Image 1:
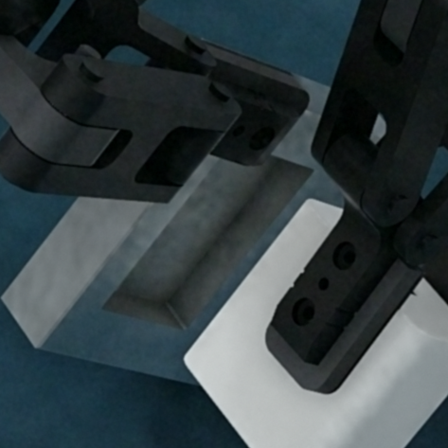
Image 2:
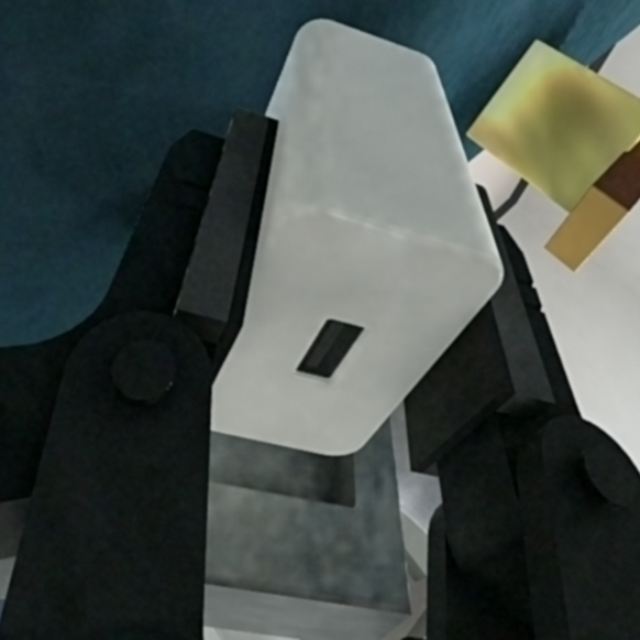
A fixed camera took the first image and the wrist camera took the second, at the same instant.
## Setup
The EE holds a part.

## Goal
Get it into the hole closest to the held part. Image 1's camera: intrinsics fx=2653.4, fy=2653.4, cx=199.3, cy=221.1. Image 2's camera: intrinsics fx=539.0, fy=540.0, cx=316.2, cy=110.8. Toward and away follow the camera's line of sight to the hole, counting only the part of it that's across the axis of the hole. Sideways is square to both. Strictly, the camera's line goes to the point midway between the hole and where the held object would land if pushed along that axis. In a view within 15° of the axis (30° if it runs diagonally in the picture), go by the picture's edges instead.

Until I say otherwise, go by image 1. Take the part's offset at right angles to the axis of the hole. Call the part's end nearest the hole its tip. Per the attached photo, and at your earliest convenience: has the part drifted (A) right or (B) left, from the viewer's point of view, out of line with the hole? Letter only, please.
A

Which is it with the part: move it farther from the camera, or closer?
Move it closer to the camera, 5 mm.

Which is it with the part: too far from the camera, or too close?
Too far from the camera, 5 mm.

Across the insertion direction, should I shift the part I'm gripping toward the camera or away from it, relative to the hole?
I should shift it toward the camera.
